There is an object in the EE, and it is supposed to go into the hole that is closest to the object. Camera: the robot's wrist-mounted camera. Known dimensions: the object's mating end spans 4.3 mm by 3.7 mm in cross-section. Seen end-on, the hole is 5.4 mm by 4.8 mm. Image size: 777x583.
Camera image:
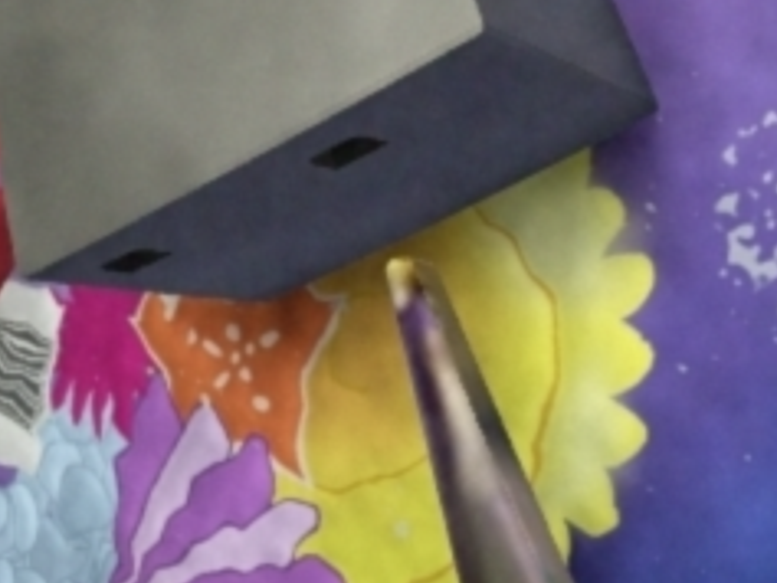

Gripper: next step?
Swing the object's back end 10.6° to the far side, pivoting on its leading end. Twist it 2.2° clockwise, as seen from its back end. Shift the object 2 mm left and 5 mm to the far side. Then slide it straight in.

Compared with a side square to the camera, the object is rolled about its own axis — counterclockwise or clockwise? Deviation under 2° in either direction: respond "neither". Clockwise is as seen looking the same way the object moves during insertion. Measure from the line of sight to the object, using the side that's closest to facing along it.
counterclockwise

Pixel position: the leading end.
(404, 259)

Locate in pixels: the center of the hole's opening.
(346, 152)

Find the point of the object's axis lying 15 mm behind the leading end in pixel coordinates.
(469, 444)

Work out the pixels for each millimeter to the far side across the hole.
4.3

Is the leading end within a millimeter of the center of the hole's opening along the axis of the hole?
no

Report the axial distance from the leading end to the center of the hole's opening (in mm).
11 mm

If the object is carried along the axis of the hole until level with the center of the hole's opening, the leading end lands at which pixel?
(362, 126)
